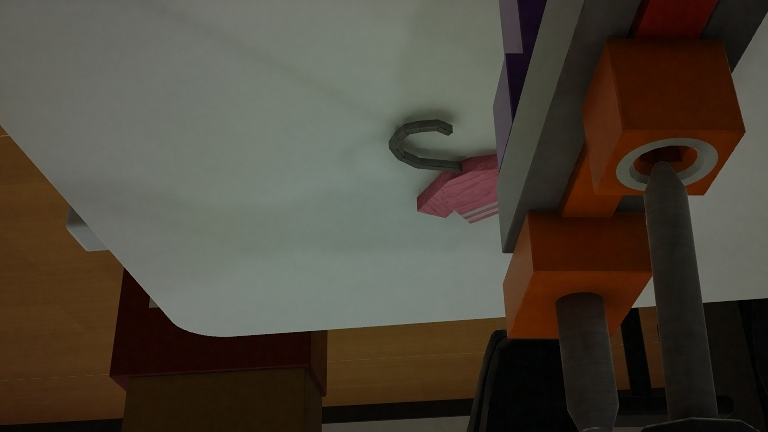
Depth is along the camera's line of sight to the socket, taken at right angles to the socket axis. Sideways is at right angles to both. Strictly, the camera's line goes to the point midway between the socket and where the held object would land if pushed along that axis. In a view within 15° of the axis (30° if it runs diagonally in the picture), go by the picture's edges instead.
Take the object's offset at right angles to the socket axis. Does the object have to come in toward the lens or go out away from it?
out
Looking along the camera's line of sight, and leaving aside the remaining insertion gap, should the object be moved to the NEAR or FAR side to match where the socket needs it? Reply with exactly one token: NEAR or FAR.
FAR
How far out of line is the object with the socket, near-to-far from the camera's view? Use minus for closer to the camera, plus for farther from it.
-5 mm
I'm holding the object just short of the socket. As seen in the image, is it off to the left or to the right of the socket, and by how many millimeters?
To the left, 1 mm
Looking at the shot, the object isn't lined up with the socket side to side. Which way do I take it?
Right
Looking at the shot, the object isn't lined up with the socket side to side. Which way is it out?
Left
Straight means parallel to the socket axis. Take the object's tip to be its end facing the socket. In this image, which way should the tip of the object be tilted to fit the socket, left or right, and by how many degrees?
Left, 3 degrees
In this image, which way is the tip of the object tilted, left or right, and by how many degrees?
Right, 3 degrees
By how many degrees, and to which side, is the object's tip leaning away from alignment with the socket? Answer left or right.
3 degrees, right
